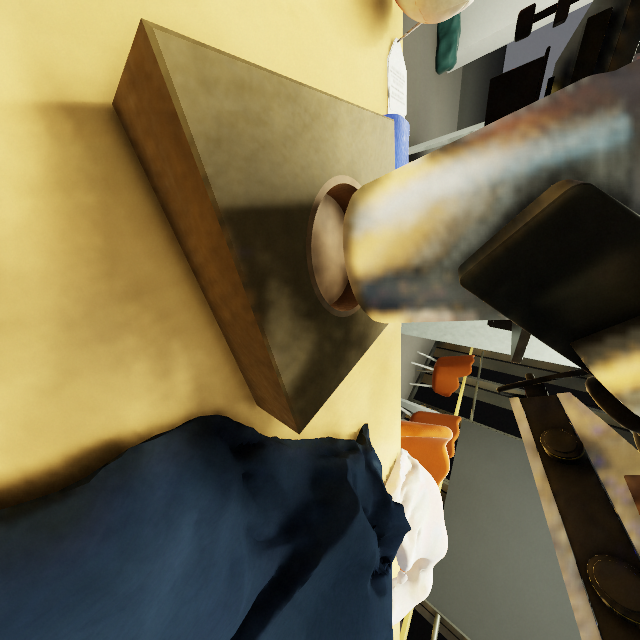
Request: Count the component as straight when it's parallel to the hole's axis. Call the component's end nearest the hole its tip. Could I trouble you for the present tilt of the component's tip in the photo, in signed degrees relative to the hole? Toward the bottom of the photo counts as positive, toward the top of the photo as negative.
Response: +11.1°

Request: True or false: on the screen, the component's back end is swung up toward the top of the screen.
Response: True

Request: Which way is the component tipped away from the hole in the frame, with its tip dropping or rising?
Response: dropping

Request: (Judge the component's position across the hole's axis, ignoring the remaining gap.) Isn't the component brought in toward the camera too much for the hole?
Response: Yes

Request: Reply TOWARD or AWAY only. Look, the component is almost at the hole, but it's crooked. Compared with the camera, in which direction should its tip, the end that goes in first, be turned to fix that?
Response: AWAY

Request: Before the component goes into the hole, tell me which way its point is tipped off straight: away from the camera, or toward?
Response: Toward

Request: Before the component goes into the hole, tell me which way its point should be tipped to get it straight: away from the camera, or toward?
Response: Away

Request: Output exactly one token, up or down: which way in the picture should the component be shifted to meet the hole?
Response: up

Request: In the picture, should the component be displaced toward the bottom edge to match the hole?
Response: No
